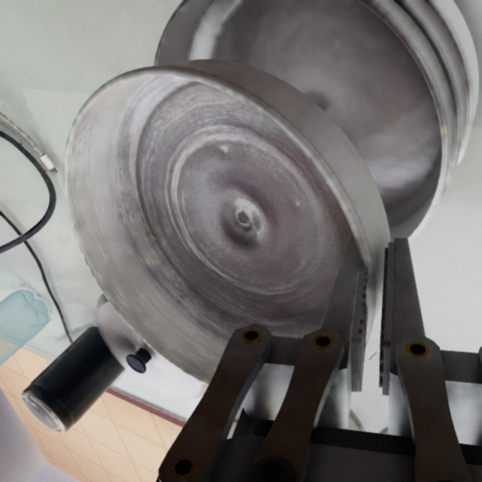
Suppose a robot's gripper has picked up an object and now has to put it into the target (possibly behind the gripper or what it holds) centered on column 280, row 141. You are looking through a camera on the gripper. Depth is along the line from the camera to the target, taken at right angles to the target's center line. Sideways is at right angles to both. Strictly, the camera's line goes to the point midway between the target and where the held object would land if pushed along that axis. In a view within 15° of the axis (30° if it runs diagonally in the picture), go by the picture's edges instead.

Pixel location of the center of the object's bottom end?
[245, 216]

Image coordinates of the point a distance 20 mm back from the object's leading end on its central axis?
[221, 235]

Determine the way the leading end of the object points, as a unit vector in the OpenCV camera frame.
[0.54, -0.46, 0.70]

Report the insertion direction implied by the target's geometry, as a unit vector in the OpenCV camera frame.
[0.51, -0.56, 0.65]

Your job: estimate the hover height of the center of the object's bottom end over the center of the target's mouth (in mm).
31.9 mm

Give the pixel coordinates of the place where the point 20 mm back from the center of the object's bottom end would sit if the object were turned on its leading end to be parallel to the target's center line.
[222, 239]

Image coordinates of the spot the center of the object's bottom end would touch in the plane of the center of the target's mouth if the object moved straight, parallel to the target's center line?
[276, 183]

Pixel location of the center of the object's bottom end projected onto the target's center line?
[247, 173]

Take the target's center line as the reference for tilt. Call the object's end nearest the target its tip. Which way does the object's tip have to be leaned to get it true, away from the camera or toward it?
Toward

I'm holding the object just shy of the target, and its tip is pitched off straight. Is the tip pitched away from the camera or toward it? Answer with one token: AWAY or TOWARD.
AWAY

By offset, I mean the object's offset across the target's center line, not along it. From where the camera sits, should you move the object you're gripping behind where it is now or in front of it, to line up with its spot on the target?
In front

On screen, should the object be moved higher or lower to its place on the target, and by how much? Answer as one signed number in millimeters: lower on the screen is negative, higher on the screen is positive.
+13.3 mm

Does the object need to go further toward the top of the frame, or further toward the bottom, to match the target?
Further toward the top

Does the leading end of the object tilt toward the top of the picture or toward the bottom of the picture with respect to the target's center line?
Down

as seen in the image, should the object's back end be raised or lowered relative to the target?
it should be lowered.
